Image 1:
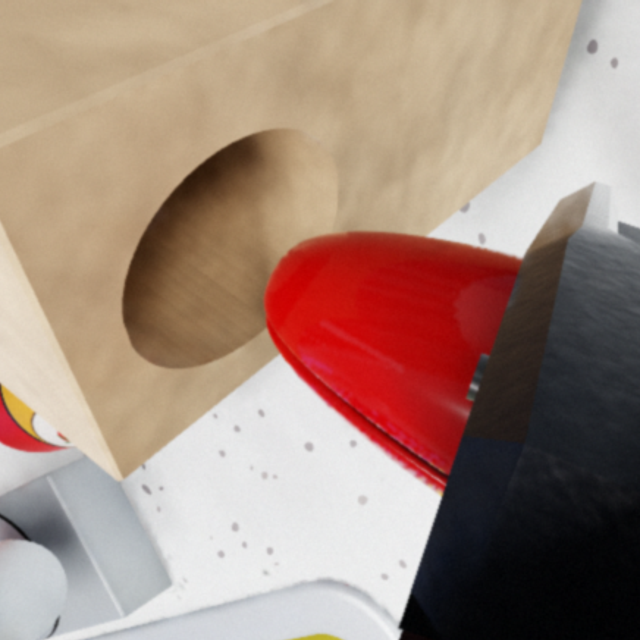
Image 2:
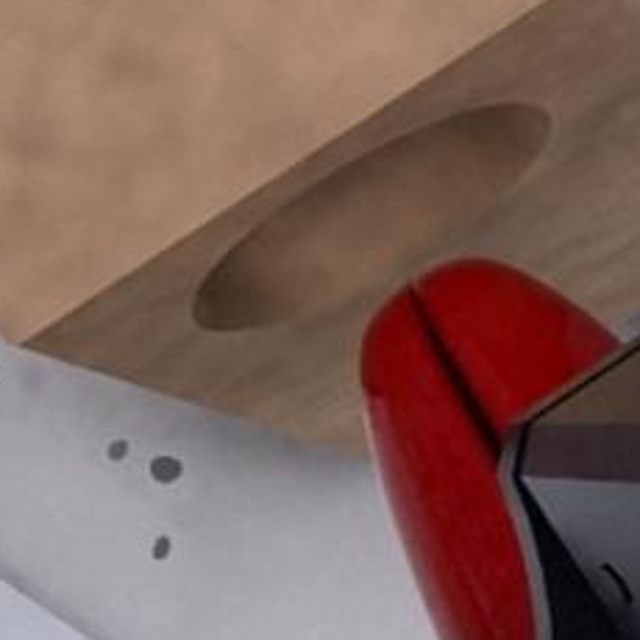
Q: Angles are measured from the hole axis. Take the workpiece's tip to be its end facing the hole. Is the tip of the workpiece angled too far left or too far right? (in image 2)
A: Too far left
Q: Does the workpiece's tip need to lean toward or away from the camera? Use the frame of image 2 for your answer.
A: It needs to lean away from the camera.
